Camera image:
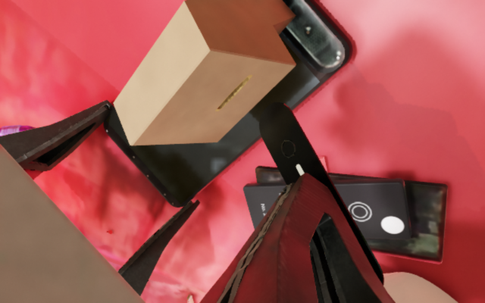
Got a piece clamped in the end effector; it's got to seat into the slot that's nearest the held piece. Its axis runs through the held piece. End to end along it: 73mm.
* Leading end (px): x=267, y=107
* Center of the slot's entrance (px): x=233, y=93
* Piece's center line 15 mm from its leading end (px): x=285, y=142
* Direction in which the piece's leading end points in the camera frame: [-0.43, -0.85, 0.32]
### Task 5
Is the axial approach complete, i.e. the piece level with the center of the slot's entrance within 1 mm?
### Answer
No
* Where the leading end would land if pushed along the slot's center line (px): x=253, y=83
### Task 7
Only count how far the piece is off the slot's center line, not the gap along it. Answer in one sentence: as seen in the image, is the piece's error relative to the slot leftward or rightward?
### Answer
Its error is rightward.
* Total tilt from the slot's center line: 1°
